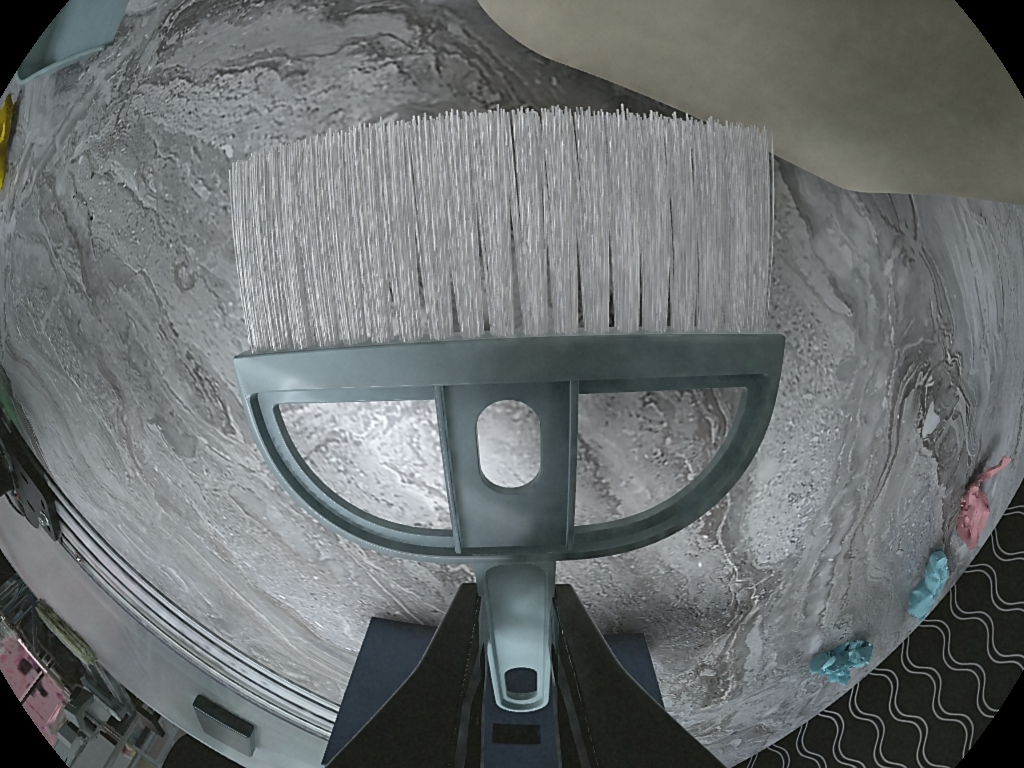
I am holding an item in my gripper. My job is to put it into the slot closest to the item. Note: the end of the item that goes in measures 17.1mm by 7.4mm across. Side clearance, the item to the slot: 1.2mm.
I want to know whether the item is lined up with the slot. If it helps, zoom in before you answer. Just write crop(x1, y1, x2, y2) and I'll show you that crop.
crop(410, 538, 640, 768)
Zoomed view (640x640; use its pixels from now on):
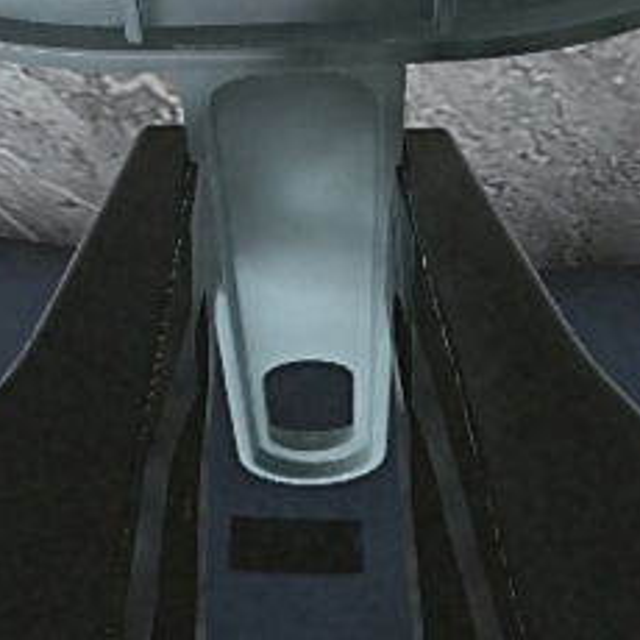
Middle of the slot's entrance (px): (296, 545)
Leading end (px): (314, 460)
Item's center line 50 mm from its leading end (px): (294, 239)
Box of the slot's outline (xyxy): [227, 515, 364, 574]
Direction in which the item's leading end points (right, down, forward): [0.05, 0.94, 0.33]
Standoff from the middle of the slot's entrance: 34.3 mm
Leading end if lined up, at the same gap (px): (319, 448)
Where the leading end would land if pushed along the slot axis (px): (292, 556)
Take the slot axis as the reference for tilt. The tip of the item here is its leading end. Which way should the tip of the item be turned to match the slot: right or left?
Left
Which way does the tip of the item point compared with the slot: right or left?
Right
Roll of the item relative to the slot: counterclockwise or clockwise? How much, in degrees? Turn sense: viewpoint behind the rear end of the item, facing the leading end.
Counterclockwise, 1°
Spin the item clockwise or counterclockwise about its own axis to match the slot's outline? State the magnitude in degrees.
Clockwise, 1°
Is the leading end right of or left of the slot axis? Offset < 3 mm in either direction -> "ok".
ok
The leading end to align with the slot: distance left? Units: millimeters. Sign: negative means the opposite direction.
-0.2
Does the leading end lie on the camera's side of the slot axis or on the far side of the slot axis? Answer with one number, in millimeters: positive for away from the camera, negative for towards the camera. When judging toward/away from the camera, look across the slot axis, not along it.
-1.9
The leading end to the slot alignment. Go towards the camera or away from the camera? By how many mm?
Away, 1.9 mm
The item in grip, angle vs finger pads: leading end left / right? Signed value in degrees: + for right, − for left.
1
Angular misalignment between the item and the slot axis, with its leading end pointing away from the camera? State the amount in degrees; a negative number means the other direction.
3
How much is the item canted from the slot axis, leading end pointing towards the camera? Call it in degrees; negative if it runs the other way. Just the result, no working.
-3
